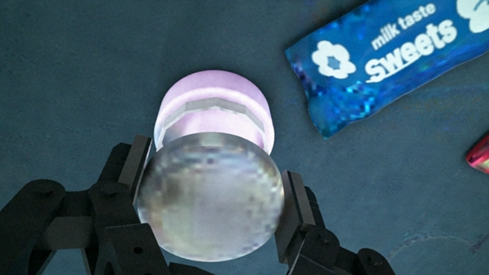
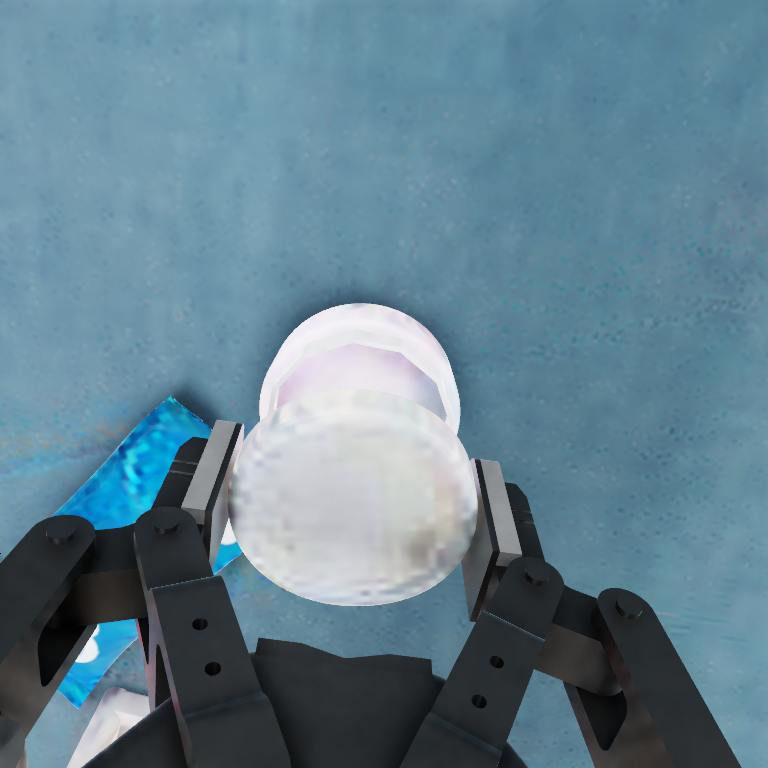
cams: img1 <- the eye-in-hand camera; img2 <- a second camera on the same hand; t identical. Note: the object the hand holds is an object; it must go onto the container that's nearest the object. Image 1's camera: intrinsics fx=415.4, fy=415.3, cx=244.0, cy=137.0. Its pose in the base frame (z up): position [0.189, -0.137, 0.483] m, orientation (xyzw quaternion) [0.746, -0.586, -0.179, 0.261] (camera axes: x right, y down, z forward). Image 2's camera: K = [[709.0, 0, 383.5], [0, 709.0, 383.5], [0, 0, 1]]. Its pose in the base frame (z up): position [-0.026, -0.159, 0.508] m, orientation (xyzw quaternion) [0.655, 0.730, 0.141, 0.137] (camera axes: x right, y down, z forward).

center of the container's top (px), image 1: (213, 153)

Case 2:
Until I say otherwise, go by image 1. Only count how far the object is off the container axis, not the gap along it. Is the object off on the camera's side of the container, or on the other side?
the camera's side
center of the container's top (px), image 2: (359, 427)

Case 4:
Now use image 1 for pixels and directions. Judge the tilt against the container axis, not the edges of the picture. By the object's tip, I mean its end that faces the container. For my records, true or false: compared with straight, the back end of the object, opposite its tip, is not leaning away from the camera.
True

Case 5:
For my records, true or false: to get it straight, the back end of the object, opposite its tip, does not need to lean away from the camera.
False
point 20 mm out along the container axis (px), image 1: (212, 182)
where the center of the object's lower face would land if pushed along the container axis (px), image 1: (213, 149)
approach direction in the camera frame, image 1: [-0.04, -0.60, 0.80]
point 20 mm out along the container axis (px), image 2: (355, 461)
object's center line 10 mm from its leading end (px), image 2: (352, 519)
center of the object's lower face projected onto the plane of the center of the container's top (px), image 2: (360, 437)
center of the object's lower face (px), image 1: (211, 193)
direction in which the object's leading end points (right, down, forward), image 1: [-0.05, -0.50, 0.87]
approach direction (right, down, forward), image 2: [0.01, -0.38, 0.92]
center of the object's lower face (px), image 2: (354, 492)
